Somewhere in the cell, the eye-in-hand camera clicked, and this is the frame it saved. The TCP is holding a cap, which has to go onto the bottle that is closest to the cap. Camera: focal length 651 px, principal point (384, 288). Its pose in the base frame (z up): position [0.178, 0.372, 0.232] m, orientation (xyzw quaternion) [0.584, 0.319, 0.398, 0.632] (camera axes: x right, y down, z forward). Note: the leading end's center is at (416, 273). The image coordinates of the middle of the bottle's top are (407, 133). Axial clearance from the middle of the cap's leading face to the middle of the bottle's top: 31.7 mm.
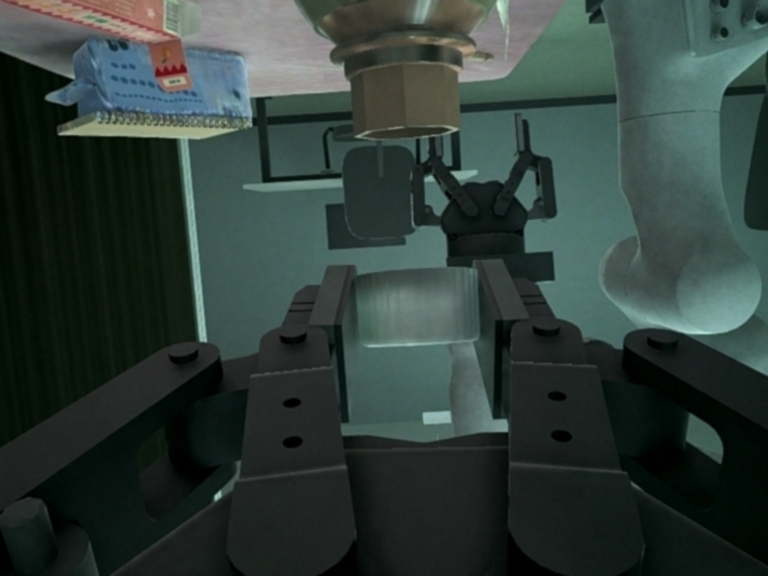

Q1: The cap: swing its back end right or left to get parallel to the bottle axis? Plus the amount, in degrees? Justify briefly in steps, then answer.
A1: Leading end at (416, 273)
10 mm back along its center line: (418, 315)
If it were straight, that would be at (418, 315)
The difference has a component of 0.0 px right
At about 4.26 px/mm, that's 0.0 / 4.26 = 0.0 mm
Its back end leans asin(0.0 / 10) = 0° that way
=> 0 degrees

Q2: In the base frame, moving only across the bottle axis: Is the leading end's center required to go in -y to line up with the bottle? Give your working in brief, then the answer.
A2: Move right ≈ -0.2 mm, along [0.44, 0.90, 0.00]
Move away from the camera ≈ -5.0 mm, along [0.90, -0.44, 0.00]
y: -0.2 × 0.9 + -5.0 × -0.44 = 2.0 mm
=> No

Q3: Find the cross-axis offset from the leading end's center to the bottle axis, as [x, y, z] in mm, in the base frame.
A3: [-4.6, 2.0, 0.0]

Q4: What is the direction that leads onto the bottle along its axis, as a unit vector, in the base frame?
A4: [0.00, 0.00, -1.00]

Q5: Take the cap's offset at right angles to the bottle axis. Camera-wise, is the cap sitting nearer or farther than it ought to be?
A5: farther

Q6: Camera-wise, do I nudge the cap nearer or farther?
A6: nearer

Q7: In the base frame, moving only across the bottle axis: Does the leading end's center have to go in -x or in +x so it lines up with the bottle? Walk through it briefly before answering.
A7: Move right ≈ -0.2 mm, along [0.44, 0.90, 0.00]
Move away from the camera ≈ -5.0 mm, along [0.90, -0.44, 0.00]
x: -0.2 × 0.44 + -5.0 × 0.9 = -4.6 mm
=> -x

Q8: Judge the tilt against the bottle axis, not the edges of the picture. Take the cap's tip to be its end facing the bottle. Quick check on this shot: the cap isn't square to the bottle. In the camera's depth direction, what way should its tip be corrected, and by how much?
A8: Toward the camera, 10°

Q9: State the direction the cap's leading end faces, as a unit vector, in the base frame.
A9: [0.15, -0.08, -0.98]
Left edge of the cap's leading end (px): (355, 276)
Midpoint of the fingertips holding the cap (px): (416, 310)
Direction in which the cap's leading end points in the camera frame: [-0.05, -1.00, 0.06]
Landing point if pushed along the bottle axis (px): (408, 135)
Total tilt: 10 degrees
